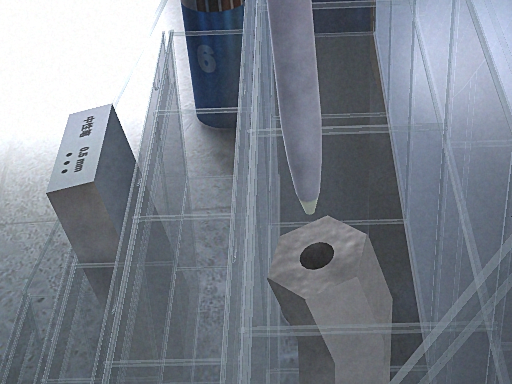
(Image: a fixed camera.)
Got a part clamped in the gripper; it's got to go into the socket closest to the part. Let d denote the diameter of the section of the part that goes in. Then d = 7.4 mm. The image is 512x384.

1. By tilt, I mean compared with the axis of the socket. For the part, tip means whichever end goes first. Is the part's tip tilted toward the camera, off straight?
Yes.
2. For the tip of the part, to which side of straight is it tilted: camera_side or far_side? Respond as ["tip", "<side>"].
["tip", "camera_side"]
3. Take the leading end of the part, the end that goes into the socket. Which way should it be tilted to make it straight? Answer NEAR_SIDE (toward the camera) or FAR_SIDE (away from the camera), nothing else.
FAR_SIDE
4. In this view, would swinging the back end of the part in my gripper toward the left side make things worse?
No
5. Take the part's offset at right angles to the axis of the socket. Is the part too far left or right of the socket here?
right
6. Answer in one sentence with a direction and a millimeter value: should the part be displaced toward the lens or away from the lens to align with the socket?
It should be displaced 4 mm toward the lens.
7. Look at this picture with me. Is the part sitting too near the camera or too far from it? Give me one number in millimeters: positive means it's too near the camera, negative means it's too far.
-4 mm
